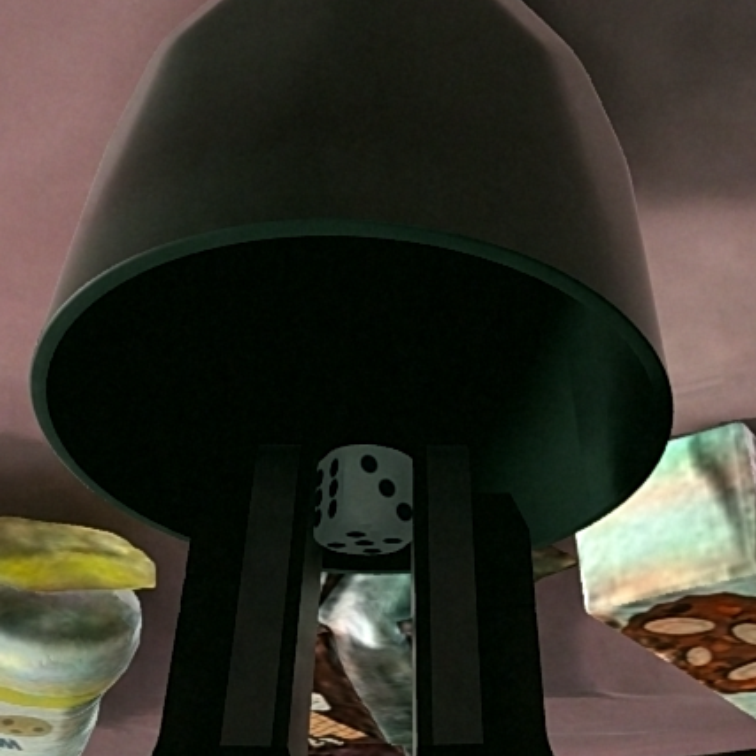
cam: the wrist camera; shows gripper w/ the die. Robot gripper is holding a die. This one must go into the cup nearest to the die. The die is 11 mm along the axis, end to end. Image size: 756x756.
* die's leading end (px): (366, 459)
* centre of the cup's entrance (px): (358, 443)
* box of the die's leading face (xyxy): [308, 436, 425, 480]
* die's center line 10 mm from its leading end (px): (364, 537)
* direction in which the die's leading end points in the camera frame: [-0.01, -0.92, 0.40]
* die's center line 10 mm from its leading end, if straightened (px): (362, 531)
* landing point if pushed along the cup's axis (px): (367, 447)
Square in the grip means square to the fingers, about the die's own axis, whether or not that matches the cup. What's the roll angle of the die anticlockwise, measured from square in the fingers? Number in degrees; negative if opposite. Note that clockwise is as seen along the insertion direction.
-30
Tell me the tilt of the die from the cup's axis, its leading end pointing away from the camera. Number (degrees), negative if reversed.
-10
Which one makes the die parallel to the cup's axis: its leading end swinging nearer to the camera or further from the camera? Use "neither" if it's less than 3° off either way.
further
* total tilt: 10°
